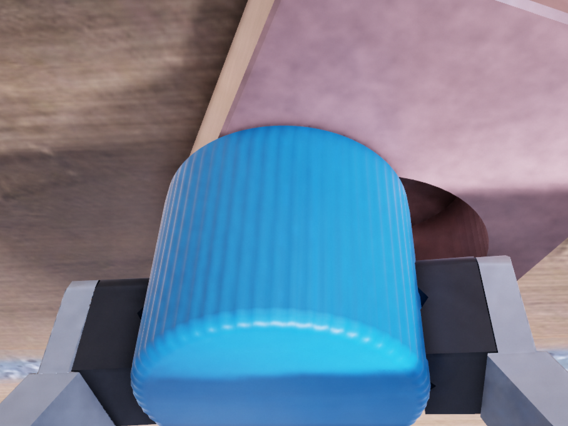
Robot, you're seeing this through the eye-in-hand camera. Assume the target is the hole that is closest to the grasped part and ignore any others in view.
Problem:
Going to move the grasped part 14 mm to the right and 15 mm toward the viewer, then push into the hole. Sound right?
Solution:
No. That move goes the wrong way. Swing the grasped part's tail end 4 degrees away from the viewer, pivoting on its leading end. Shift the grasped part 14 mm to the right and 15 mm away from the viewer. Then push it straight in.
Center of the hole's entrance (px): (362, 253)
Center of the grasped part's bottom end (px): (286, 214)
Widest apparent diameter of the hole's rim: 248 px
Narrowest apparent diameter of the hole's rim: 138 px
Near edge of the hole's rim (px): (368, 174)
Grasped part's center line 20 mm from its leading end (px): (282, 316)
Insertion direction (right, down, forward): [0.04, -0.72, 0.69]
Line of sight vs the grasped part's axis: 49 degrees
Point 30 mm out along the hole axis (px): (370, 414)
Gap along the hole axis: 2 mm
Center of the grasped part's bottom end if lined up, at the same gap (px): (363, 261)
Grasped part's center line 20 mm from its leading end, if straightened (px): (281, 321)
